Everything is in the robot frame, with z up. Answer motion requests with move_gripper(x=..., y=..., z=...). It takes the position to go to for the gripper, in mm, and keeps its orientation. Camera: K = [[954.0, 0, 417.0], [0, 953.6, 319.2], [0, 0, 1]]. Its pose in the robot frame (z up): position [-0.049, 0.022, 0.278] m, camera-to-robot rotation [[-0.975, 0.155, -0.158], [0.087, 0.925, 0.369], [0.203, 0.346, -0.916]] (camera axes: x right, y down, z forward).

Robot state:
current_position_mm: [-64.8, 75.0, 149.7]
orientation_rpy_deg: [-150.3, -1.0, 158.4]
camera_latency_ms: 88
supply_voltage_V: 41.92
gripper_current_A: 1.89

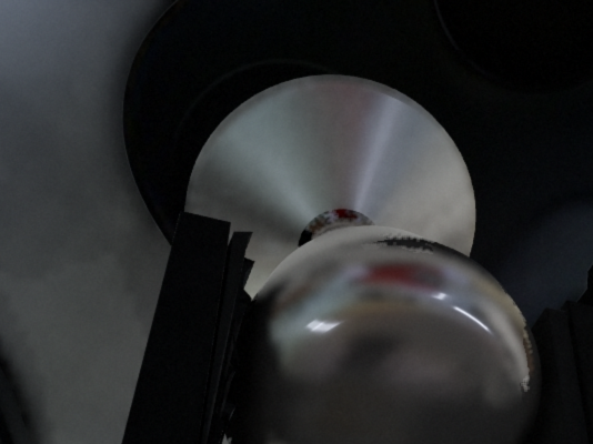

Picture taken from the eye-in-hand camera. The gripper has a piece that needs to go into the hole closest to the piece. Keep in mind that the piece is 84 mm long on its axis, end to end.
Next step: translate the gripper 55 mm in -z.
move_gripper(x=-64.8, y=75.0, z=94.7)
